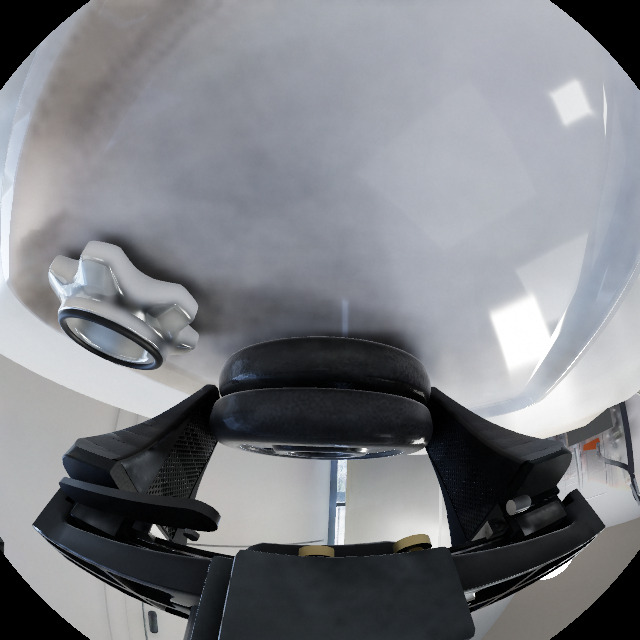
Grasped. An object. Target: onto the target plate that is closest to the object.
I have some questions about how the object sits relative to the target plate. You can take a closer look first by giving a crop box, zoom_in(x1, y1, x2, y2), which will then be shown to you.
zoom_in(90, 230, 470, 610)
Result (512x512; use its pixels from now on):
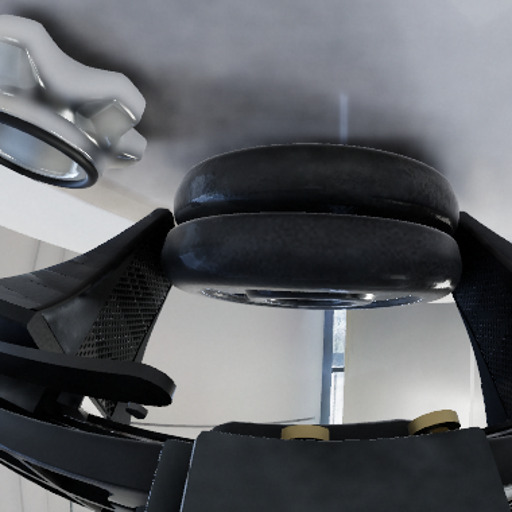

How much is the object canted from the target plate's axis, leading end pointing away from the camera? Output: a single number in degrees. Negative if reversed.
1

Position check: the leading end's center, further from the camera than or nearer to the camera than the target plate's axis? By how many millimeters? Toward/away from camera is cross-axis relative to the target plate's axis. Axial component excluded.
Unclear from this view: somewhere between 6.0 mm nearer and 4.0 mm further. I'd look again from closer, or from another side.

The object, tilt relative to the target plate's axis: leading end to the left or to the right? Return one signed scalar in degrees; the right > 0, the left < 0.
0

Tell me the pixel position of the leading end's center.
(311, 254)

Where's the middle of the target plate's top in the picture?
(313, 246)

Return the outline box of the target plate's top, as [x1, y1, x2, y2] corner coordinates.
[176, 203, 451, 266]

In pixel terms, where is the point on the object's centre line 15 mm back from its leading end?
(310, 299)

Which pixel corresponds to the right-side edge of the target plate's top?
(444, 246)

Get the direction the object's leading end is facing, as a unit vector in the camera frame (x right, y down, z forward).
[0.04, -0.84, 0.54]

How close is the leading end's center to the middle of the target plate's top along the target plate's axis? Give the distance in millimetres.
2.9 mm

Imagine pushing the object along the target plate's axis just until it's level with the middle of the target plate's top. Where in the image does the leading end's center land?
(312, 245)
